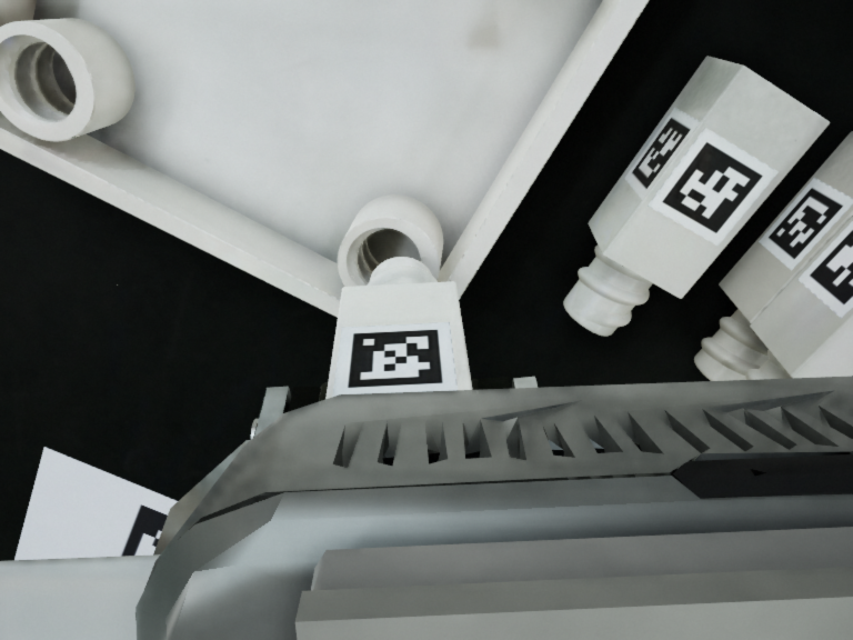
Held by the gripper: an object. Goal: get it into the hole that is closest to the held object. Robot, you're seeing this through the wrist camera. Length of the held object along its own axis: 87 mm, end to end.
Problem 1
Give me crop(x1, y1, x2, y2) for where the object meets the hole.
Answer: crop(270, 180, 530, 440)
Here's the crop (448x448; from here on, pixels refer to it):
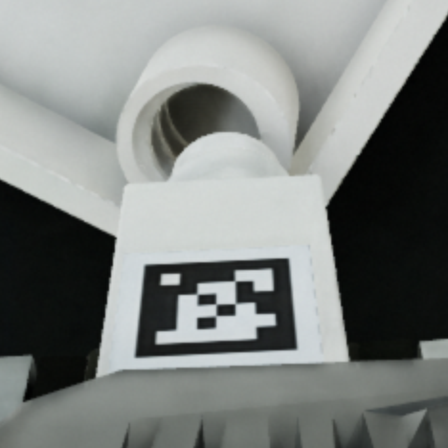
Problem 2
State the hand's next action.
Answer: Tilt the object's rear end 7.8° left and 3.9° towards the camera, pivoting on its leading end. Move the object 6.7 mm left and 2.8 mm towards the camera. Then guide it straight in.
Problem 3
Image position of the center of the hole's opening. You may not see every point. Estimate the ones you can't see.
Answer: [198, 144]
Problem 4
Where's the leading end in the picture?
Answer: [227, 178]
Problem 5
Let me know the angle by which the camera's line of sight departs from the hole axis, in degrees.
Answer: 23.7
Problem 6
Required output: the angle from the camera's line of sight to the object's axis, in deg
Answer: 30.1
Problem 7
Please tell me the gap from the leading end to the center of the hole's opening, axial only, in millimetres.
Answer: 4.4
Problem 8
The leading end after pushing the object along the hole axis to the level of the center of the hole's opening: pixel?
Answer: [229, 168]
